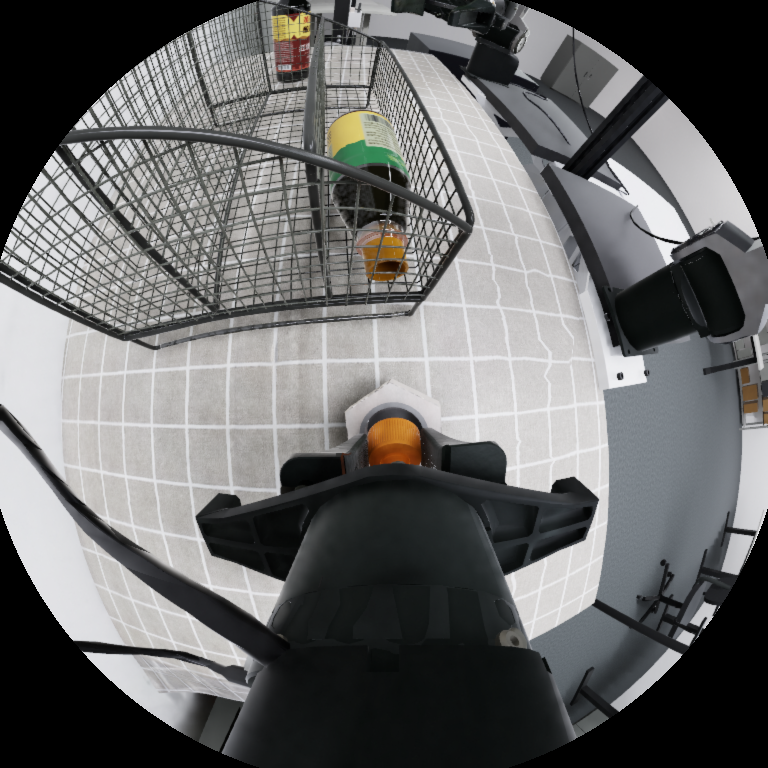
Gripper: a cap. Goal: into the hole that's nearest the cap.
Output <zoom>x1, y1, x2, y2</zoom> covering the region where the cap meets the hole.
<zoom>350, 370, 470, 490</zoom>
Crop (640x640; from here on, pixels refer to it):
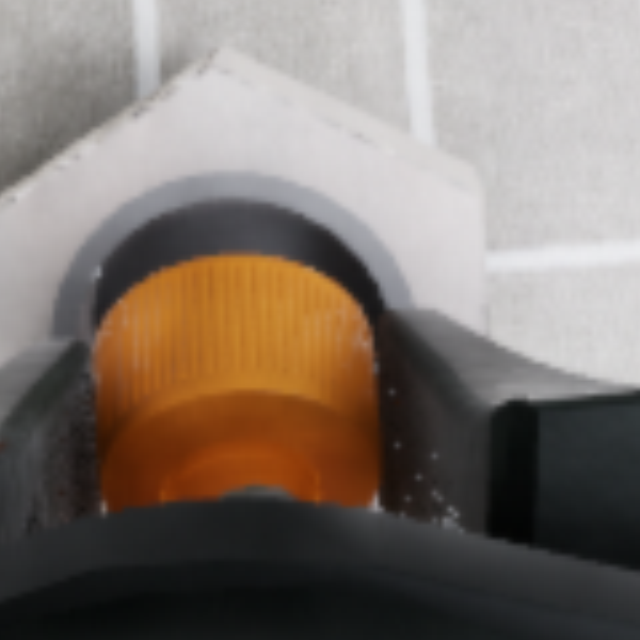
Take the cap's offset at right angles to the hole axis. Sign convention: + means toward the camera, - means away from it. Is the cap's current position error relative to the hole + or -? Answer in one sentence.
The error is +.
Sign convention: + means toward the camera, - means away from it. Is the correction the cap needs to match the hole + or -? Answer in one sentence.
The correction is -.
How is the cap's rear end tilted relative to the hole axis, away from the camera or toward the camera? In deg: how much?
away, 21°
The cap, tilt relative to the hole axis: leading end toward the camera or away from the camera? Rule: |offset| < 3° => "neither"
toward
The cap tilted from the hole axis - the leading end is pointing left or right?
left
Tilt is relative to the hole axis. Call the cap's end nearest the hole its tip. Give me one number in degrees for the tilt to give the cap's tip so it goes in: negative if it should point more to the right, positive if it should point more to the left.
-12°
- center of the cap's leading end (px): (233, 360)
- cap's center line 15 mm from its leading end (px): (240, 456)
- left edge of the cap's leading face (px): (93, 346)
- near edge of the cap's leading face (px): (270, 253)
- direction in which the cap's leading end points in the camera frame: [-0.02, -0.53, 0.85]
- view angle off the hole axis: 20°
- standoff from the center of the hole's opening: 7.2 mm
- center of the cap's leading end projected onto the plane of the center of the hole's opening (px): (238, 339)
